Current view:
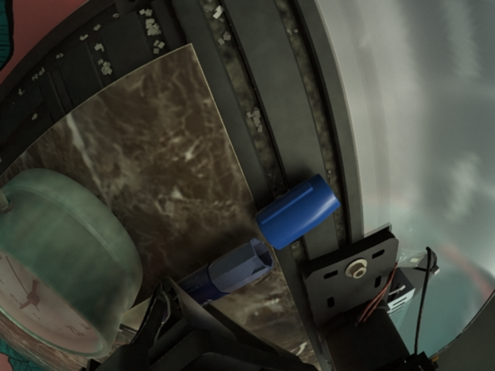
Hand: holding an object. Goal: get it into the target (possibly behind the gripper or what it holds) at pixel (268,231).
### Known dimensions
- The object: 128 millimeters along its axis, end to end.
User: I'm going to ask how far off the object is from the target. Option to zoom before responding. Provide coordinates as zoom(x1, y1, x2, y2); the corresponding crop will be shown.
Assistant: zoom(130, 190, 310, 370)
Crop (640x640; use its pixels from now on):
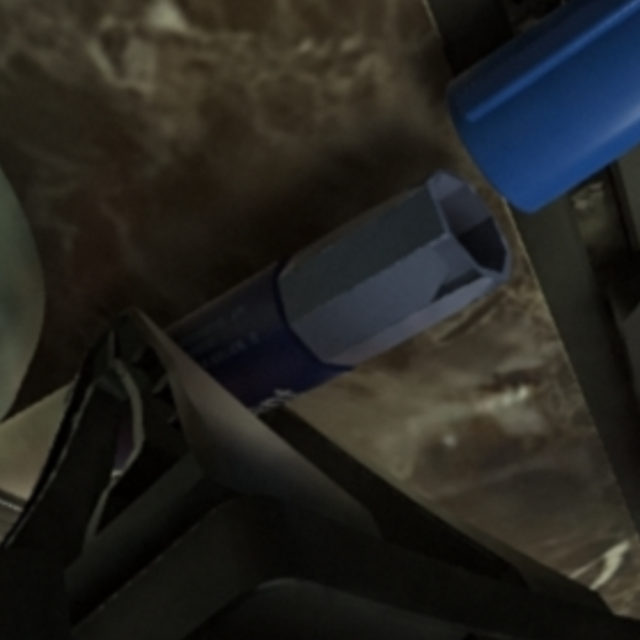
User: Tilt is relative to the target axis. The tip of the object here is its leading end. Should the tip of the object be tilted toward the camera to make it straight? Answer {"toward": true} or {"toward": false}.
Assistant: {"toward": false}
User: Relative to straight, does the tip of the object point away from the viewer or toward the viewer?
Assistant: toward
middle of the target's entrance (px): (491, 147)
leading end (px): (472, 222)
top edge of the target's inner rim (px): (452, 87)
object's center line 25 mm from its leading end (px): (334, 303)
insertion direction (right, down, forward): [0.78, -0.58, -0.23]
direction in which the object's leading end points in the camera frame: [0.77, -0.58, -0.26]
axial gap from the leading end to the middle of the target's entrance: 7.2 mm
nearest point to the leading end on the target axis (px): (448, 175)
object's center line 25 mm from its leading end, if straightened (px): (332, 304)
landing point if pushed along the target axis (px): (516, 195)
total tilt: 2 degrees
